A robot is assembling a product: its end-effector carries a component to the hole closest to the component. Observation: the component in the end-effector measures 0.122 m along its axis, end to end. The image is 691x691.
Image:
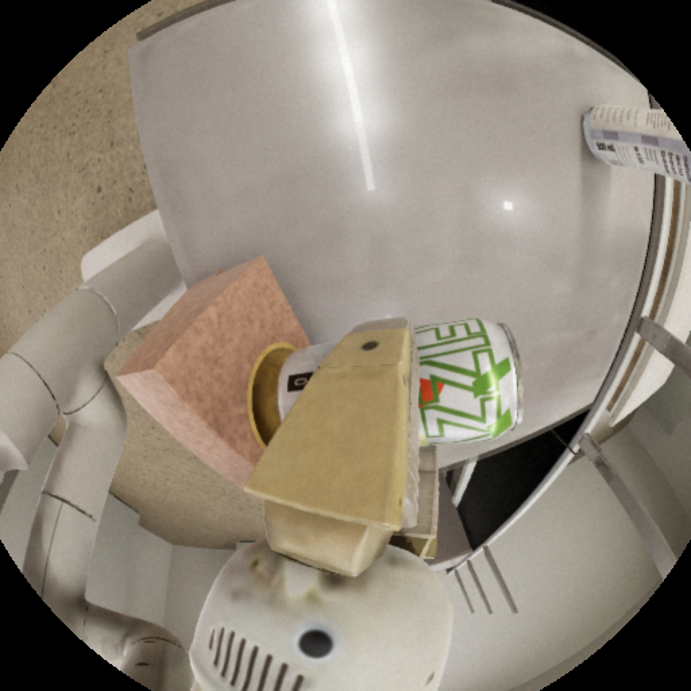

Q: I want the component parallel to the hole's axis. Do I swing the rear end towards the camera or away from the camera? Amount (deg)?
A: towards, 1°
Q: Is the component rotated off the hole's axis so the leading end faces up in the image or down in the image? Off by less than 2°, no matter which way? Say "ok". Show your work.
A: Leading end at (298, 401)
50 mm back along its center line: (376, 393)
If it were straight, that would be at (376, 395)
The difference has a component of 2.0 px up in the image
At about 1.84 px/mm, that's 2.0 / 1.84 = 1.1 mm
Its rear end leans asin(1.1 / 50) = 1° that way, so its leading end points down in the image
Final answer: ok
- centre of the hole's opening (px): (289, 402)
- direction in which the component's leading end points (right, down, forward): [-0.92, 0.17, 0.36]
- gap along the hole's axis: 3.8 mm
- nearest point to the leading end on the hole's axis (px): (294, 402)
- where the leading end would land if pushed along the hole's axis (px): (293, 402)
